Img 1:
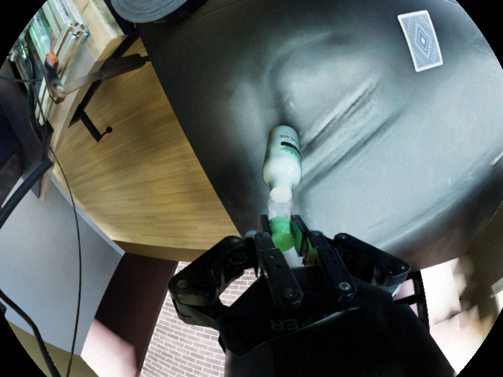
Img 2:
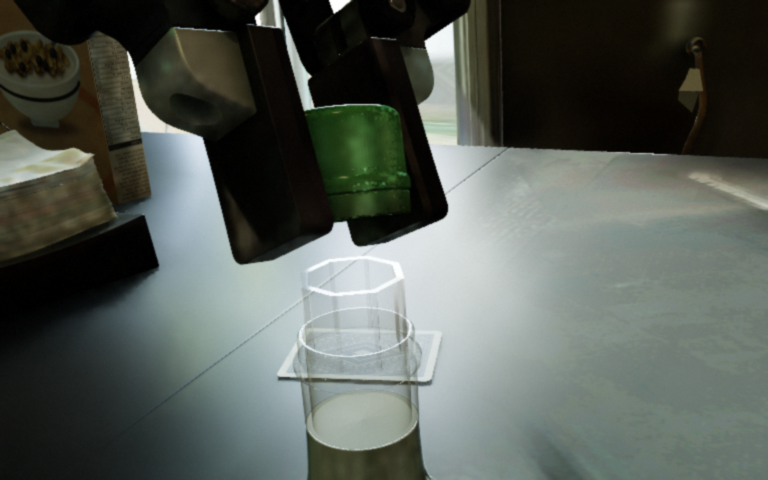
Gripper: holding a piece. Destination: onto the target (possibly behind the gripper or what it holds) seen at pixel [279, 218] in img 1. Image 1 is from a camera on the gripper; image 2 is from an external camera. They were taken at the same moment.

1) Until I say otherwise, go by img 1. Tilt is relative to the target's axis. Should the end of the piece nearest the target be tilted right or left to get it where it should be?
right

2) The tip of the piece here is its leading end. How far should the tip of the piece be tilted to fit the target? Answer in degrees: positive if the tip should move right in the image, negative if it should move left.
+12°

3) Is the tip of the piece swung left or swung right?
It's swung left.

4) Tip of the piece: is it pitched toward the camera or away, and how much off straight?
Away, 14°

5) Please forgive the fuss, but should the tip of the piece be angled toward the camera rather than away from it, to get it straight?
Yes
